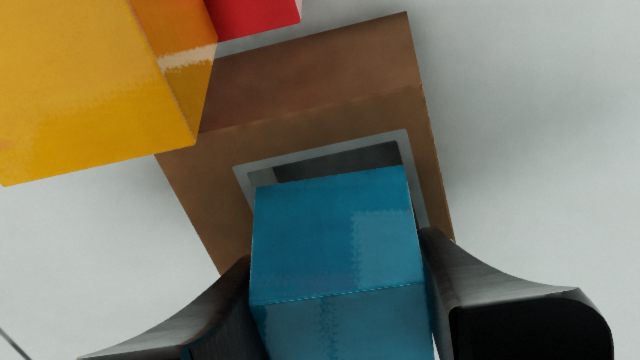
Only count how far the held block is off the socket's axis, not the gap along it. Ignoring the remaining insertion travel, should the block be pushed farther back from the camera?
No.

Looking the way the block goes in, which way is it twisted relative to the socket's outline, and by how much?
Clockwise, 5°

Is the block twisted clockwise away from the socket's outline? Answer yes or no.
Yes
